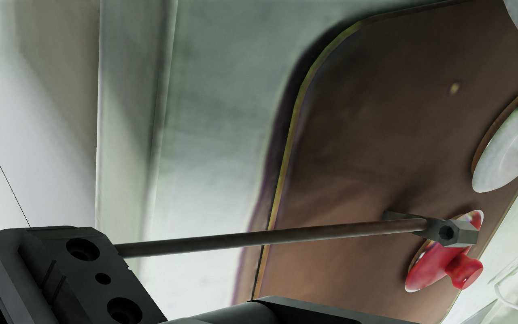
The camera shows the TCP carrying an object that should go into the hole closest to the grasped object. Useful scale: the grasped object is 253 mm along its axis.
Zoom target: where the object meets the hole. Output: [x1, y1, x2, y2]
[380, 170, 480, 270]
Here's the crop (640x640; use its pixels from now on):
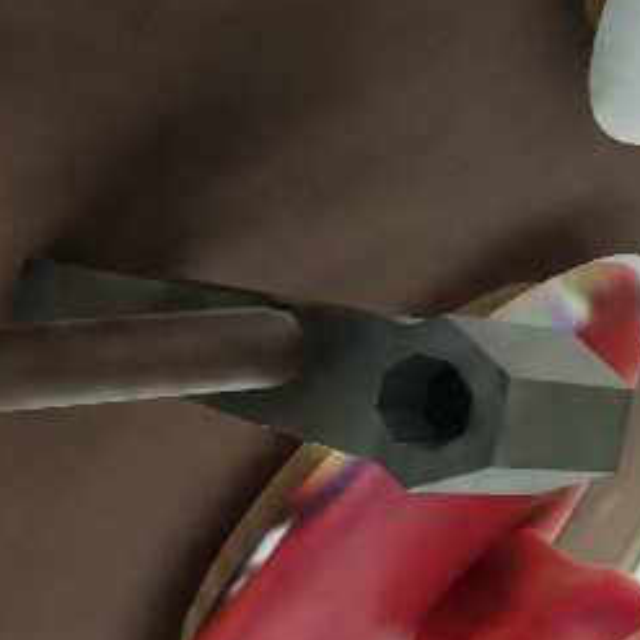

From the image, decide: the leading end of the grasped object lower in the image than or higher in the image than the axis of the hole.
Higher

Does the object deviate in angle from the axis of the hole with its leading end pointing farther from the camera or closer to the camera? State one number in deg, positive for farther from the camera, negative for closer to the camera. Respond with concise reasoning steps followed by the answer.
Leading end at (279, 345)
30 mm back along its center line: (125, 359)
If it were straight, that would be at (120, 328)
The difference has a component of 6.3 px closer to the camera
At about 12.45 px/mm, that's 6.3 / 12.45 = 0.5 mm
Its back end leans asin(0.5 / 30) = 1° that way, so its leading end points farther from the camera
So: 1

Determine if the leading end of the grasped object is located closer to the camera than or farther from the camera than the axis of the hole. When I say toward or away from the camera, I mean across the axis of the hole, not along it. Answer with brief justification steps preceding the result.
Leading end at (279, 345), hole at (424, 402)
Gap along the axis ≈ 1.3 mm
Pushed straight in, it lands at (285, 345)
Its miss has a component of 141.5 px farther from the camera
Scale that way ≈ 12.09 px/mm
Offset = 141.5 / 12.09 = 11.7 mm
So: Farther

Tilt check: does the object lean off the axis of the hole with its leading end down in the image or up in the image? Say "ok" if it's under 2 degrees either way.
Up

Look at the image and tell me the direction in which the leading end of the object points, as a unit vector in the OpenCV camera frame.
[0.63, 0.05, 0.78]
